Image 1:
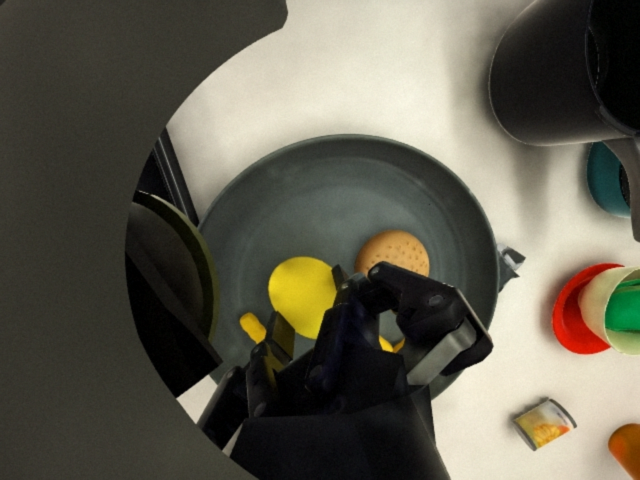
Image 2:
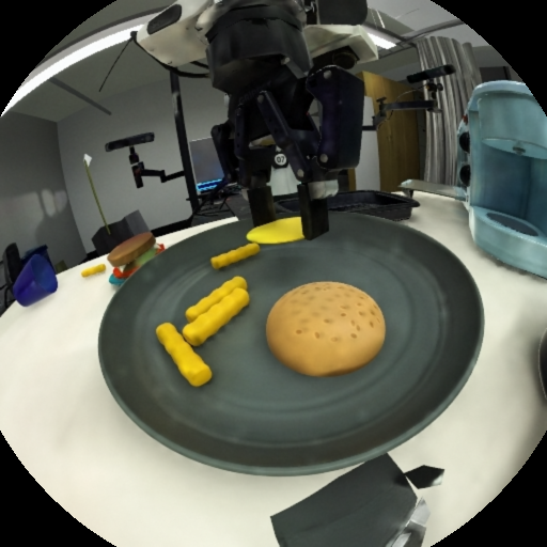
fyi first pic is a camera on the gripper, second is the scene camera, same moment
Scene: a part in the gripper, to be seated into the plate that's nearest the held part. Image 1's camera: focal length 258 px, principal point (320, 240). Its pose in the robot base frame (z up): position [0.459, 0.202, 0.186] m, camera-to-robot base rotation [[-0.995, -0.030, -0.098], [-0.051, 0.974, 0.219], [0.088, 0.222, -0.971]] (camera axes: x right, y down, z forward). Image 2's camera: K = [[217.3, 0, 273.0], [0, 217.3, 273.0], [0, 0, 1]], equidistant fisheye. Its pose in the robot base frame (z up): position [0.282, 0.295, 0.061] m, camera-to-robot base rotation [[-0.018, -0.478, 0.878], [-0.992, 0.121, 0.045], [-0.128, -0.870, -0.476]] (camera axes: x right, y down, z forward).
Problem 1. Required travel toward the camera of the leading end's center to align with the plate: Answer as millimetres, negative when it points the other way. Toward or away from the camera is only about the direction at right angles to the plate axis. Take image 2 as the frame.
29.7
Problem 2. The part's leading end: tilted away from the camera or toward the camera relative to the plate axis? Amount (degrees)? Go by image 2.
1.5° toward
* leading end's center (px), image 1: (311, 298)
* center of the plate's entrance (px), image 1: (348, 304)
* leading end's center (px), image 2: (289, 229)
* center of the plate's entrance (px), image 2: (281, 254)
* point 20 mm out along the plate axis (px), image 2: (278, 226)
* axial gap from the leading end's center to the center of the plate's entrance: 7.9 mm
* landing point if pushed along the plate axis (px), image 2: (290, 238)
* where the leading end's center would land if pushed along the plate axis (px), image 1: (311, 293)
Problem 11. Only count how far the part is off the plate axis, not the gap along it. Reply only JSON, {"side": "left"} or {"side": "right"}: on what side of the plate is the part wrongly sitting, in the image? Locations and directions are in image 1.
{"side": "left"}
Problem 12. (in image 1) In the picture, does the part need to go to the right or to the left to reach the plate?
It needs to go to the right.
